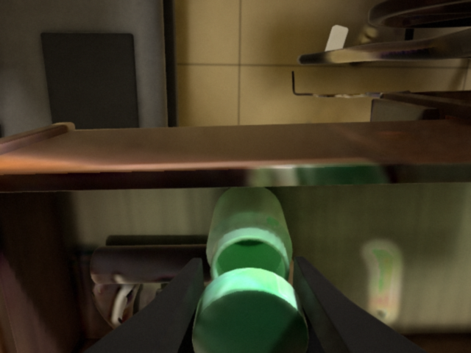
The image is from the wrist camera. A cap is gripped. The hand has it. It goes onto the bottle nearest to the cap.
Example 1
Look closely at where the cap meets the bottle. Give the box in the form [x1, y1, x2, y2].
[180, 163, 370, 353]
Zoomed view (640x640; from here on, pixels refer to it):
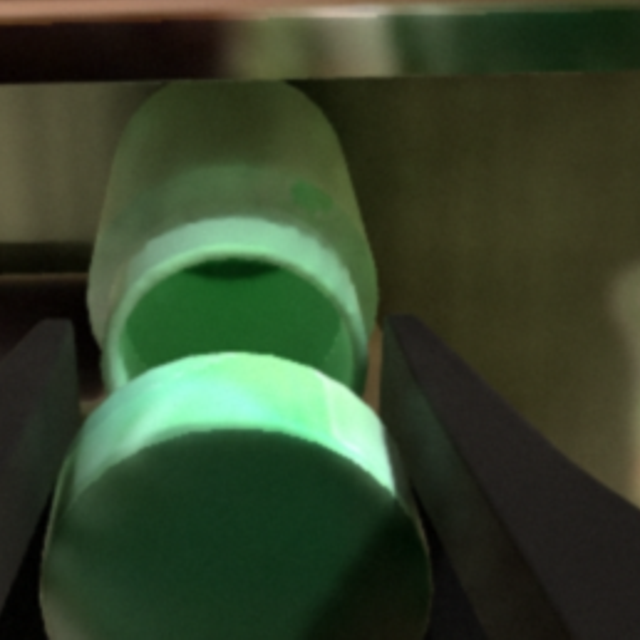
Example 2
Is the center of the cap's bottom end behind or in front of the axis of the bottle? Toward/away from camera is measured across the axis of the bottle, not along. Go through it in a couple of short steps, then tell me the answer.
Leading end at (232, 506), bottle at (234, 369)
Gap along the axis ≈ 12.8 mm
Pushed straight on, it lands at (230, 417)
Its miss has a component of 48.6 px away from the viewer
Scale that way ≈ 9.45 px/mm
Offset = 48.6 / 9.45 = 5.1 mm
Answer: behind
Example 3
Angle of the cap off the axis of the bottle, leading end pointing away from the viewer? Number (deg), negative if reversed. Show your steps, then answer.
If it were straight, the cap would be seen about 37° from end-on
It's seen about 37° from end-on
Its back end leans 37 - 37 = 0°
Answer: 0
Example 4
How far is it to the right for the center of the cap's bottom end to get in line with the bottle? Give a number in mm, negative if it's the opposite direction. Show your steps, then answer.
Leading end at (232, 506), bottle at (234, 369)
Gap along the axis ≈ 12.8 mm
Pushed straight on, it lands at (230, 417)
Its miss has a component of 5.2 px to the left
Scale that way ≈ 10.77 px/mm
Offset = 5.2 / 10.77 = 0.5 mm
Answer: 0.5
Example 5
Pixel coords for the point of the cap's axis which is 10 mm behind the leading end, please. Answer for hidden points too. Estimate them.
(235, 591)
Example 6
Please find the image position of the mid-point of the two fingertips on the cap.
(228, 367)
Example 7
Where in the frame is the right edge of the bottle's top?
(370, 366)
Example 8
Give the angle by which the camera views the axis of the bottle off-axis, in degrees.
31
